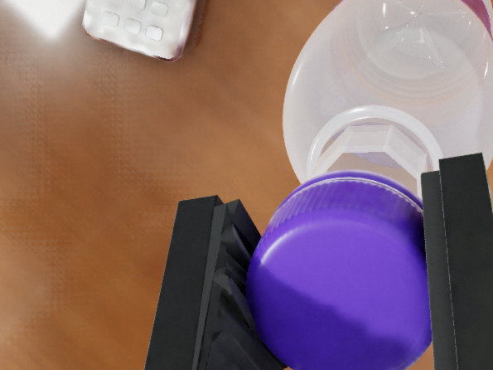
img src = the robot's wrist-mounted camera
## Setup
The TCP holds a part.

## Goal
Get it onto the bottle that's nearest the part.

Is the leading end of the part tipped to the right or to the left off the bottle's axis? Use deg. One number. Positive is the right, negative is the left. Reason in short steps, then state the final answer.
Leading end at (355, 251)
10 mm back along its center line: (347, 281)
If it were straight, that would be at (347, 281)
The difference has a component of 0.2 px to the right
At about 6.46 px/mm, that's 0.2 / 6.46 = 0.0 mm
Its rear end leans asin(0.0 / 10) = 0° that way
So: 0

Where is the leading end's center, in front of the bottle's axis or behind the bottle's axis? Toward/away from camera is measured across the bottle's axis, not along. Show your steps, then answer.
Leading end at (355, 251), bottle at (367, 200)
Gap along the axis ≈ 27.6 mm
Pushed straight on, it lands at (373, 188)
Its miss has a component of 13.1 px toward the viewer
Scale that way ≈ 4.61 px/mm
Offset = 13.1 / 4.61 = 2.8 mm
So: in front
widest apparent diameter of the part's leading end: 179 px
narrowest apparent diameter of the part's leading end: 160 px
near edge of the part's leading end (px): (378, 171)
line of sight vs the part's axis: 28 degrees
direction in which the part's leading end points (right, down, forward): [0.12, -0.27, 0.96]
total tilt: 1 degree
